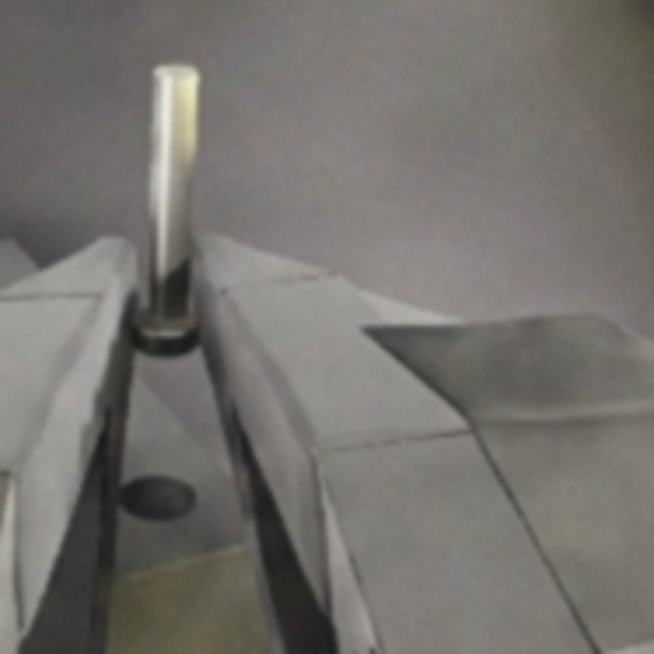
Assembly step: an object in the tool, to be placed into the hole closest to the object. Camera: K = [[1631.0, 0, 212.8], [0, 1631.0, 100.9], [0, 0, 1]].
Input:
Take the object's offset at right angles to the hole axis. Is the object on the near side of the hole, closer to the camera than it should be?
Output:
Yes

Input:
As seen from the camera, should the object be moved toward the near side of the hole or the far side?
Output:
far

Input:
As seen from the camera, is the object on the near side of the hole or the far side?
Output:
near
